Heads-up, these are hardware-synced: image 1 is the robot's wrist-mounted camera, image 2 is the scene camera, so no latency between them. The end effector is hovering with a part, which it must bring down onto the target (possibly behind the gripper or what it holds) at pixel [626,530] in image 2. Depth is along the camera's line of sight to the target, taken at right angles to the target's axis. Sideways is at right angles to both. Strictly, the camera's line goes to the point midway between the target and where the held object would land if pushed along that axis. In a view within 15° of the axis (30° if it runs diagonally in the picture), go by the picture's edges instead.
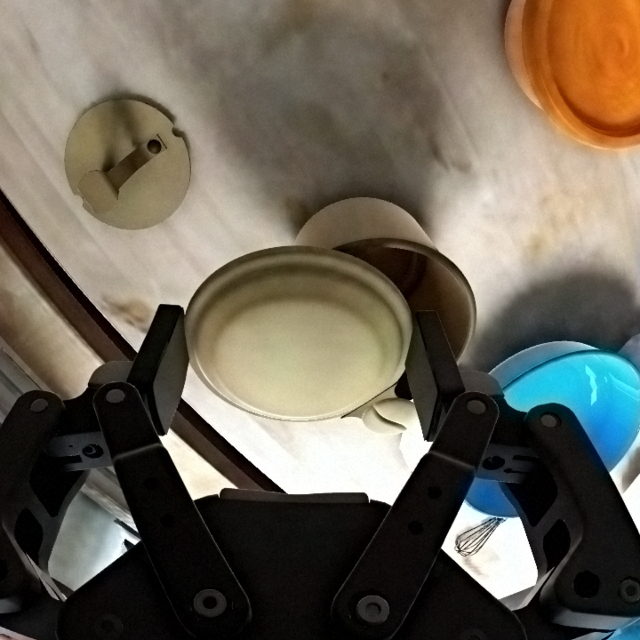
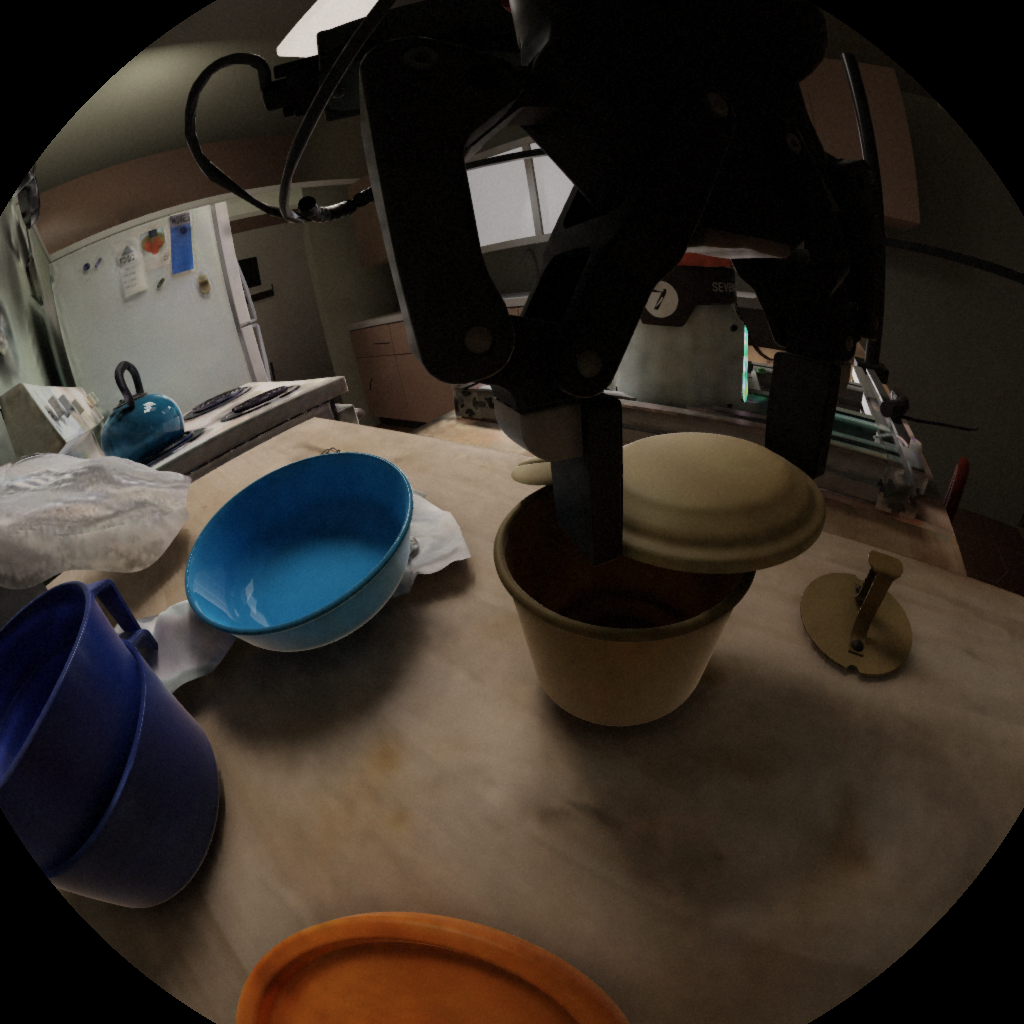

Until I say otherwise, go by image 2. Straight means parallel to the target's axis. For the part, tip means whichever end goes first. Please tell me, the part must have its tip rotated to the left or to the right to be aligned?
To the left.
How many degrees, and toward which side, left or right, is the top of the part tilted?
2 degrees, left
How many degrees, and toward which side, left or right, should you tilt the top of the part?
2 degrees, right
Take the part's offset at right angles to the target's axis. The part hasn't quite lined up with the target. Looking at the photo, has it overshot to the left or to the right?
It has overshot to the right.
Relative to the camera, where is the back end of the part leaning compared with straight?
Away from the camera
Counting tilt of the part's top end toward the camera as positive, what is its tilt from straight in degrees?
-3°
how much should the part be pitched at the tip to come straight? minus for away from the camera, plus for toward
-3°
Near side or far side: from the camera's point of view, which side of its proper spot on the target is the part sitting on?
Far side
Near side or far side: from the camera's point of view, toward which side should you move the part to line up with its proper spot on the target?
Near side
